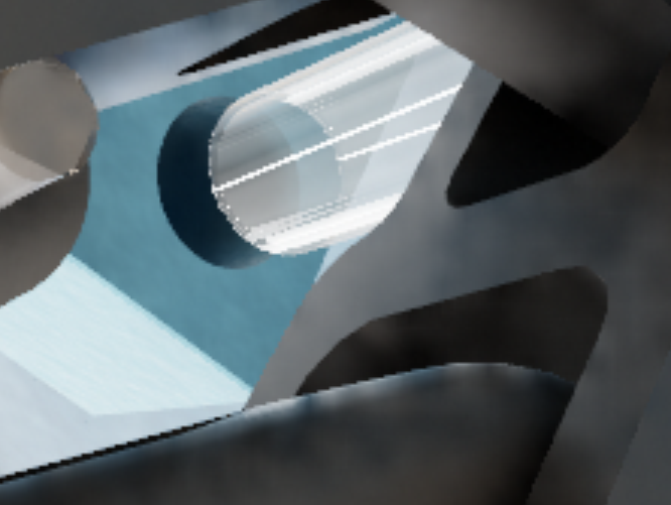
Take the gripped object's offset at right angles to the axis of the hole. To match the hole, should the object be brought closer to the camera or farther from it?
Closer
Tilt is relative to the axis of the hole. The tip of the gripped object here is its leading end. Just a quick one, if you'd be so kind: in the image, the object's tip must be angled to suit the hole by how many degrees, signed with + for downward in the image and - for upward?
-4°
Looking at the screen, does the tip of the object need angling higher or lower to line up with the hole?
Higher
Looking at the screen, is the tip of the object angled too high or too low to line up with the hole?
Too low
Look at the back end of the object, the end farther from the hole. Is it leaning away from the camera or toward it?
Toward it
